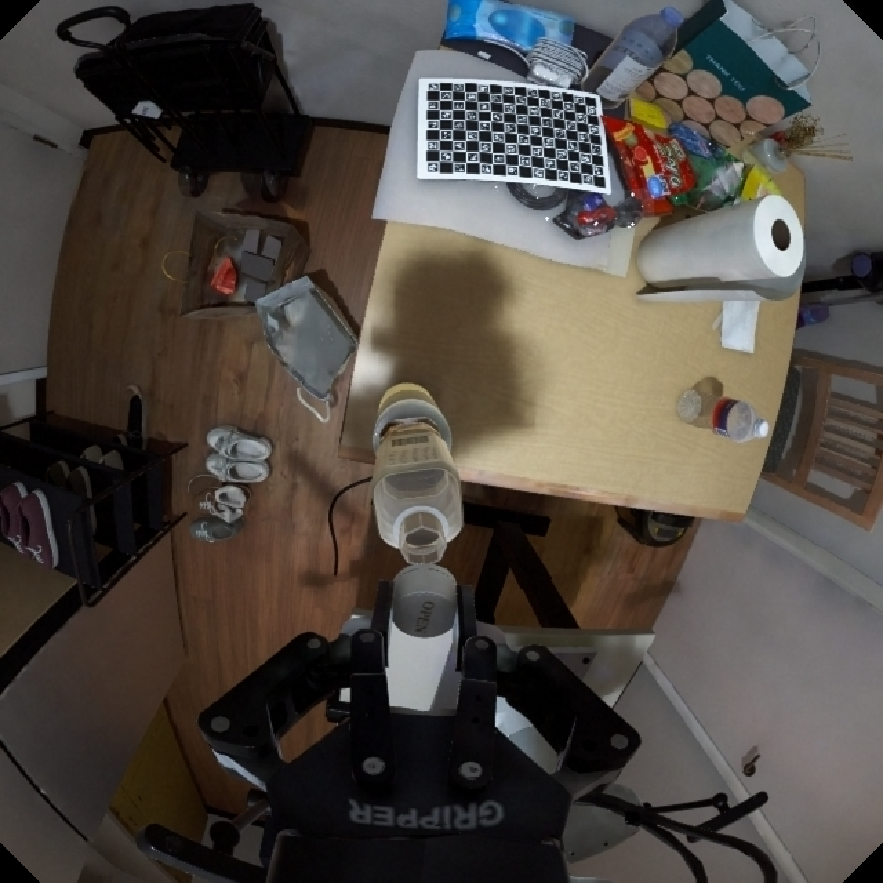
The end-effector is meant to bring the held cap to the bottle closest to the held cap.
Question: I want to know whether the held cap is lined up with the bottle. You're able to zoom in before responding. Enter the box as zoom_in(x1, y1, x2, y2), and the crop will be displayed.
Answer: zoom_in(360, 490, 510, 640)
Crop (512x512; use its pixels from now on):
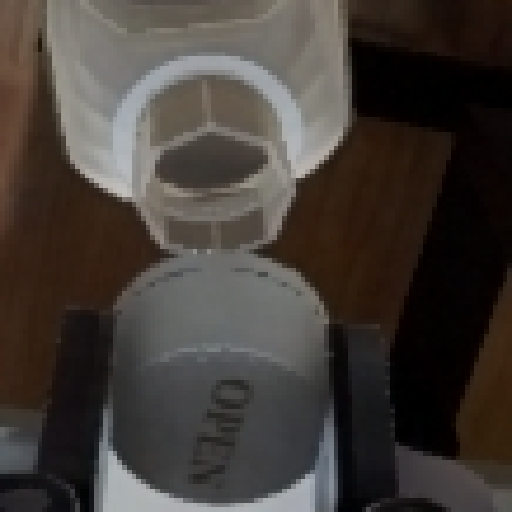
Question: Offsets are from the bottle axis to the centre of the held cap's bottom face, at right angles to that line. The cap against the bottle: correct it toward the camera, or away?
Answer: toward the camera
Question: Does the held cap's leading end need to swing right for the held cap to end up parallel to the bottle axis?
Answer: No
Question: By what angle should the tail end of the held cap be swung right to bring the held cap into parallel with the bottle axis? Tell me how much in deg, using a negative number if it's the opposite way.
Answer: +5
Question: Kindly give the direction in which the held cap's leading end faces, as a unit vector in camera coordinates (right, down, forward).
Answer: [-0.02, -0.32, 0.95]
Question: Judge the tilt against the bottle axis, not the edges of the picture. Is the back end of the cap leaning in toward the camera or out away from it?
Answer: away
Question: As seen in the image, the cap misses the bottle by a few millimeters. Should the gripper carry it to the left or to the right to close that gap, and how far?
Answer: To the right, 1.4 mm
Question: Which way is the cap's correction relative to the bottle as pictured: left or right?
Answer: Right
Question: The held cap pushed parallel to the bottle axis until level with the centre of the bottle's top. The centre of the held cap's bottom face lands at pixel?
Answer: (208, 231)
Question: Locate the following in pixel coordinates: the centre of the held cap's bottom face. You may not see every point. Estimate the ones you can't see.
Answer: (219, 335)
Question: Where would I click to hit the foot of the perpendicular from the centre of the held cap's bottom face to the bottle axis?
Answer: (225, 297)
